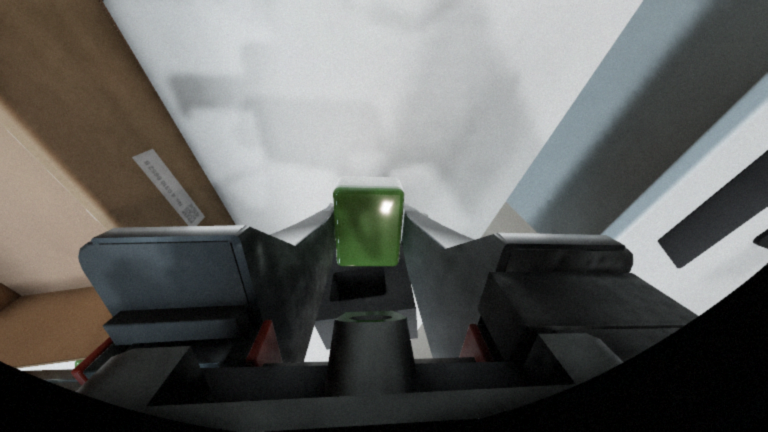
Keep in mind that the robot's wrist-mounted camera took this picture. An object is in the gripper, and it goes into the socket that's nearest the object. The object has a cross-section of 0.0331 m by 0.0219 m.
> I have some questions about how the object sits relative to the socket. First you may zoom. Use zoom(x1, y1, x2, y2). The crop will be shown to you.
zoom(300, 180, 470, 350)
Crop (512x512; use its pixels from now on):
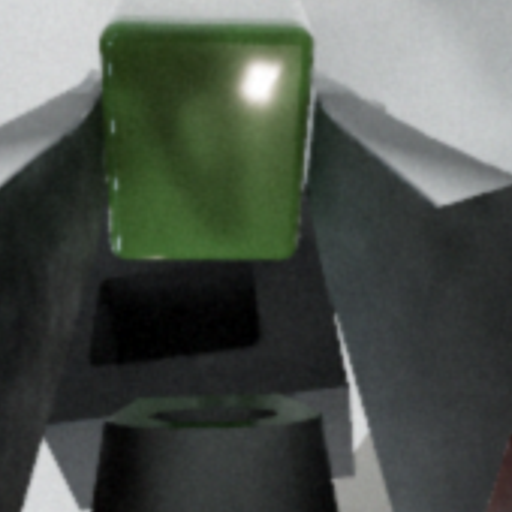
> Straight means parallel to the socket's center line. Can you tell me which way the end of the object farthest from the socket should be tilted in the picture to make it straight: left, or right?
Left
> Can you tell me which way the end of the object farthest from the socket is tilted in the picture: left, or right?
Right
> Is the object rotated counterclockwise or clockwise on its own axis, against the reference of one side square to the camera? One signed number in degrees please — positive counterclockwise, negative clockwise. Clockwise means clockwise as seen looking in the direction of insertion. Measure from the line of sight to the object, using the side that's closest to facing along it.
-0.1
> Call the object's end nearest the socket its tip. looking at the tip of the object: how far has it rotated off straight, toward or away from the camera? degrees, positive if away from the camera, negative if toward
-6.2°
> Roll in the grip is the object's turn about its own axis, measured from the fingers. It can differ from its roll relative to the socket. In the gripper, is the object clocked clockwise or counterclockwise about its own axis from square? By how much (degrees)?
clockwise, 0.6°
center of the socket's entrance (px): (175, 309)
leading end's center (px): (205, 229)
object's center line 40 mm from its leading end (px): (208, 29)
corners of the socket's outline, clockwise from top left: (100, 278), (252, 258), (260, 345), (86, 368)
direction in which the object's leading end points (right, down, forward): [-0.04, 0.90, 0.43]
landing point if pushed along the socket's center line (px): (221, 304)
